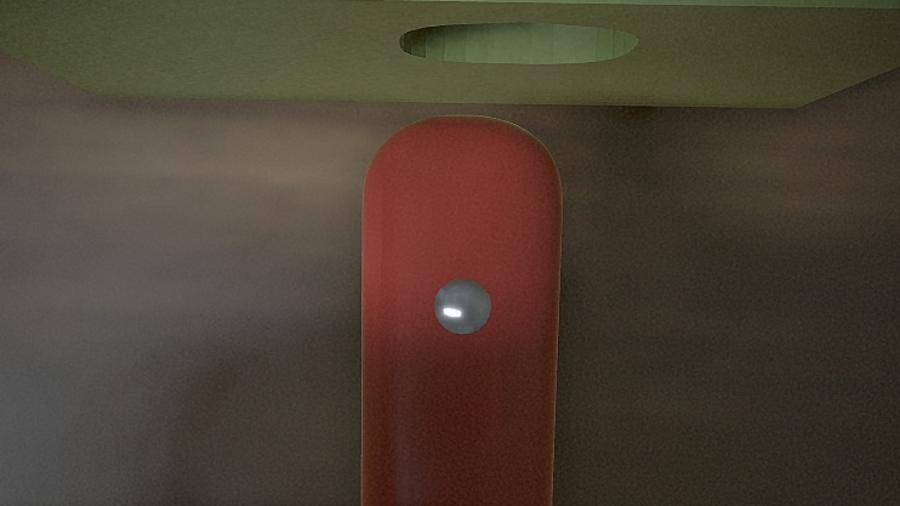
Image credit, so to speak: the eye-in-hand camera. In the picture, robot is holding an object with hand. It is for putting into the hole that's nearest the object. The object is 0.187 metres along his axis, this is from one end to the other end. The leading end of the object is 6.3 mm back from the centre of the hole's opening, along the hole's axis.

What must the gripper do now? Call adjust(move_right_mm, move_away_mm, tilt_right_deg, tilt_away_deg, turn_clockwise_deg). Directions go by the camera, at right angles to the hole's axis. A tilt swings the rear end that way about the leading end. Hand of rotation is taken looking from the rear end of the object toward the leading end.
adjust(4.4, 0.4, 0, 4, 0)
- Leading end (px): (463, 118)
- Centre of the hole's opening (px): (516, 45)
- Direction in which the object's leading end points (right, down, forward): [0.02, -1.00, 0.08]
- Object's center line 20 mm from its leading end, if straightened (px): (459, 356)
